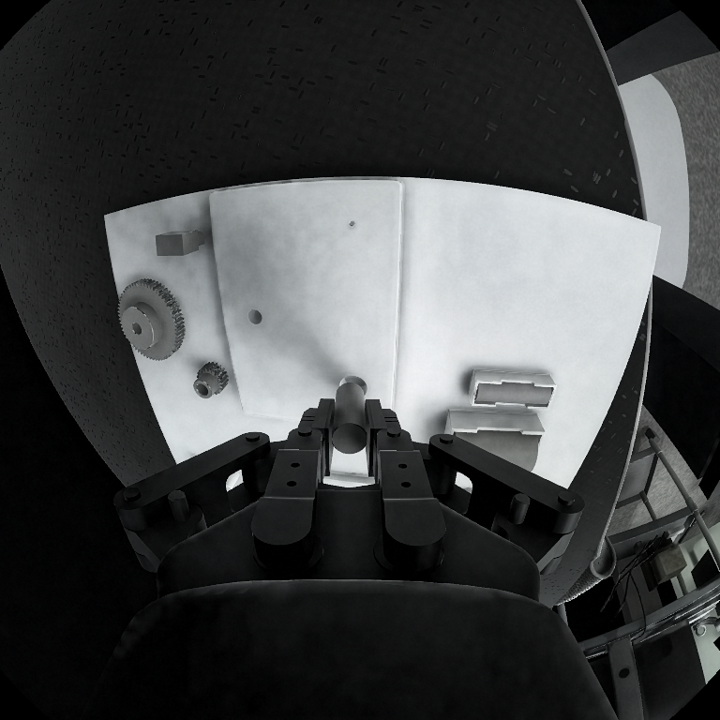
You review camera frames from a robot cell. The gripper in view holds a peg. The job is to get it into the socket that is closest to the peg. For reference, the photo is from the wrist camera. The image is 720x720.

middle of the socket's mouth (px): x=353, y=387
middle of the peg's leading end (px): x=350, y=395
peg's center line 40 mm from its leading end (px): x=349, y=429
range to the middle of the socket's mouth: 19.9 cm
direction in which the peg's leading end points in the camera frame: [-0.02, -0.30, 0.95]
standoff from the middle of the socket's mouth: 12.0 mm
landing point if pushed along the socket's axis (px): x=353, y=383
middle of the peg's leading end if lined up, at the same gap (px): x=349, y=399
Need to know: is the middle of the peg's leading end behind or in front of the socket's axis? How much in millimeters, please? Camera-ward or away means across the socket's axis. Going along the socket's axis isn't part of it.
in front, 2.7 mm
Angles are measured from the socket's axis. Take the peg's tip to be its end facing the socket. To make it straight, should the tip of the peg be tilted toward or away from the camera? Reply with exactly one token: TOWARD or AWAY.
TOWARD
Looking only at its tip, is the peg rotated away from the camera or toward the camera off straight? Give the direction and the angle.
Away from the camera, 13°
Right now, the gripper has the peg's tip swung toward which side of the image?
Left
